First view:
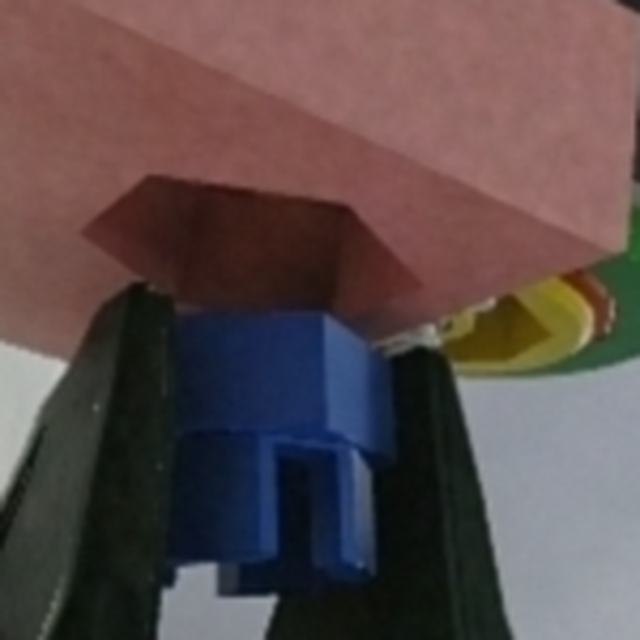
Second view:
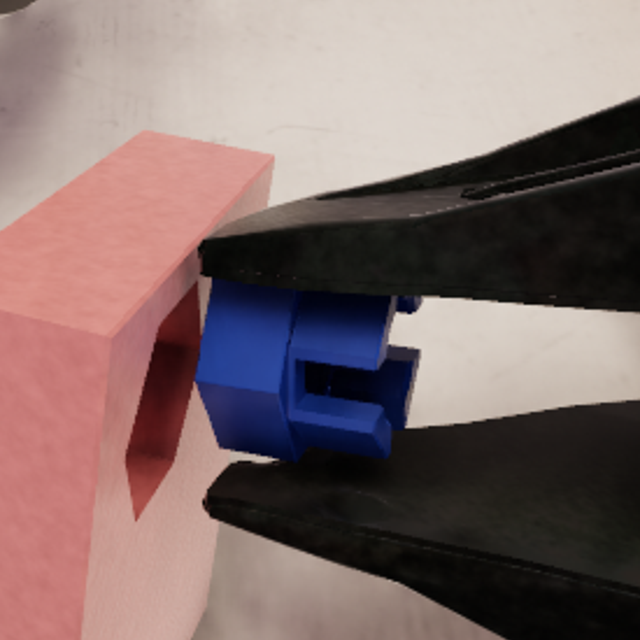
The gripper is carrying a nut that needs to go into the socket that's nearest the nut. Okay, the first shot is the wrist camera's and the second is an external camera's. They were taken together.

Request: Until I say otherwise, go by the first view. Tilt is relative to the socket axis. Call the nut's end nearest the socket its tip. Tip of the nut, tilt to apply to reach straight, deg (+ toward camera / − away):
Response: 2°
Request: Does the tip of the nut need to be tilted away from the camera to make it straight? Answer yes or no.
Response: no
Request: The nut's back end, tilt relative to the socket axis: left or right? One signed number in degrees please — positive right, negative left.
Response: +10
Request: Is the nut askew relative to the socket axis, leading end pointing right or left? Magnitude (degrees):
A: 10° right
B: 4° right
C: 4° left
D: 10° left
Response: D
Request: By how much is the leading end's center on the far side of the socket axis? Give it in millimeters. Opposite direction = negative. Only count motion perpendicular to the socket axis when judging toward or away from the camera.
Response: +13.6
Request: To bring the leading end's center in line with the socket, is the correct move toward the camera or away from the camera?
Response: Toward
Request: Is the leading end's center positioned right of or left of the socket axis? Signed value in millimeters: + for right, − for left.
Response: +1.0
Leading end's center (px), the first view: [240, 361]
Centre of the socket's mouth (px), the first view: [249, 258]
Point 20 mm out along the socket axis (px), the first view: [213, 448]
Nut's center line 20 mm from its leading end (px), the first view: [242, 540]
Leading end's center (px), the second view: [237, 336]
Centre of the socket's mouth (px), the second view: [166, 400]
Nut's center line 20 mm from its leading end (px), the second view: [372, 354]
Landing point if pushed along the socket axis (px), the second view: [196, 326]
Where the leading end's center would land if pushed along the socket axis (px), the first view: [250, 308]
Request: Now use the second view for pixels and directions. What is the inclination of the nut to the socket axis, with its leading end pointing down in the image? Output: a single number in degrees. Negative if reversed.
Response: +5
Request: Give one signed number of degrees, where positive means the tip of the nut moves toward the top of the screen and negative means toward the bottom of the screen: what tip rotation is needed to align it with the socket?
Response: 5
